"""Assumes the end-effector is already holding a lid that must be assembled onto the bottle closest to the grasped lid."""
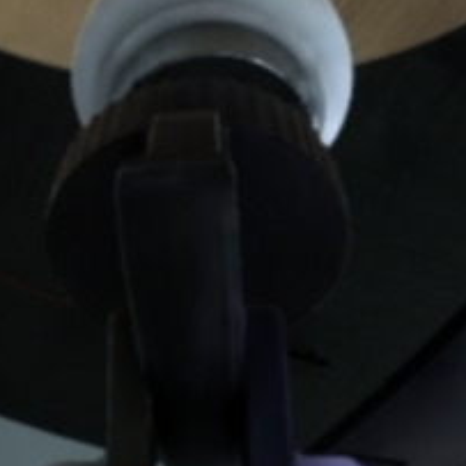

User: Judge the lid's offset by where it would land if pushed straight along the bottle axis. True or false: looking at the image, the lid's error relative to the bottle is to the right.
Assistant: False
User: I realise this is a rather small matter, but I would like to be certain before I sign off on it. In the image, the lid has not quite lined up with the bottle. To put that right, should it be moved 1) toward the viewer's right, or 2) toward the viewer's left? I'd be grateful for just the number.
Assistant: 1
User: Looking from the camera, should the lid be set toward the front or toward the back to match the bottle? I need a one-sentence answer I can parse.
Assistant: It should be set toward the front.
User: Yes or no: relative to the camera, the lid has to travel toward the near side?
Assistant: Yes
